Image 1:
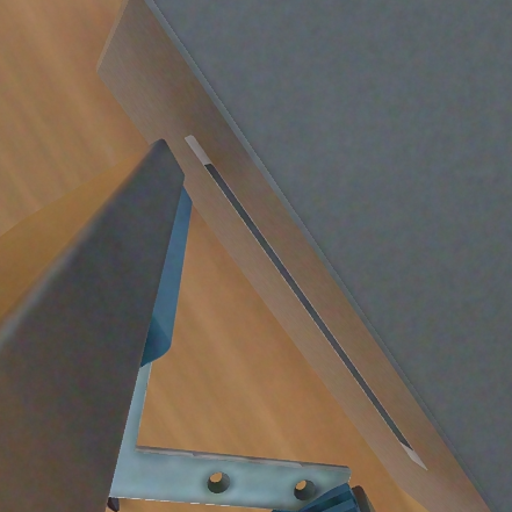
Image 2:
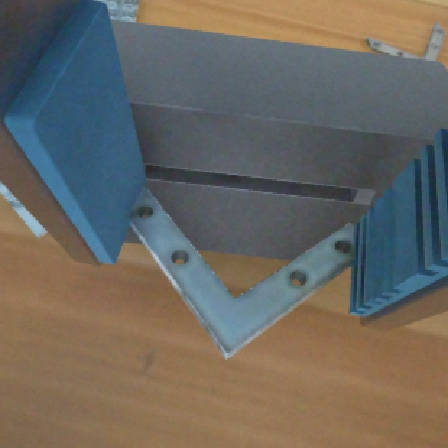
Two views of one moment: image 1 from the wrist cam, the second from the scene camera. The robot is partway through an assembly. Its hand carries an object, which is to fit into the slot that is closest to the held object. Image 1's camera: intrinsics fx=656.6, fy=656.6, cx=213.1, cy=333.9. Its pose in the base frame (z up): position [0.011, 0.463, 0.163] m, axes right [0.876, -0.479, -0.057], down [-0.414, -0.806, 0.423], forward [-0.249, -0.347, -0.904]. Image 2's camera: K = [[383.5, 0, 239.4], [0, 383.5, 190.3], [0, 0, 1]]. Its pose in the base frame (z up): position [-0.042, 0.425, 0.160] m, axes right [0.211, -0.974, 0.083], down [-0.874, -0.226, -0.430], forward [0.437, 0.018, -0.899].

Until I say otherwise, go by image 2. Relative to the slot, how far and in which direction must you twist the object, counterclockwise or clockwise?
Twist it 2° counterclockwise.

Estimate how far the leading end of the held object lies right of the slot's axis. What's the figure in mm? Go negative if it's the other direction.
-0.3

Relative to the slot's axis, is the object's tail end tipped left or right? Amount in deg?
Left, 3°

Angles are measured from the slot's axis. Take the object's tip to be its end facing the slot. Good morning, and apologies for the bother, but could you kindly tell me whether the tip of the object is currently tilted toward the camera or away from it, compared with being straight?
Toward

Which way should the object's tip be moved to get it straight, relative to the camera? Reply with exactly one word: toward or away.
away
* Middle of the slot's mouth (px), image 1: (316, 317)
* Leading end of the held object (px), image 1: (272, 350)
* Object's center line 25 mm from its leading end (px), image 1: (130, 450)
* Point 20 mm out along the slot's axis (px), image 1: (209, 405)
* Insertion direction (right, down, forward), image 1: [0.77, -0.63, 0.07]
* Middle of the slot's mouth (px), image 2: (249, 183)
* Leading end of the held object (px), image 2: (247, 206)
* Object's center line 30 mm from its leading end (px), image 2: (230, 329)
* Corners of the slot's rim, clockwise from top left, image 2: (141, 164), (358, 189), (352, 202), (142, 177)
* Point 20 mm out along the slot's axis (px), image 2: (246, 246)
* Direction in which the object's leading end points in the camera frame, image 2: [0.11, -0.71, 0.70]
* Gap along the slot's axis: 7.9 mm
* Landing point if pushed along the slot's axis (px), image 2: (248, 184)
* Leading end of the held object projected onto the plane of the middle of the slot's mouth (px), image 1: (314, 316)

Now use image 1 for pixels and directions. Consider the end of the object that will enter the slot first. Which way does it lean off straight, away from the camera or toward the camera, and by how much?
Toward the camera, 2°

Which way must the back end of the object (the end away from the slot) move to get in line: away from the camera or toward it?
Toward it
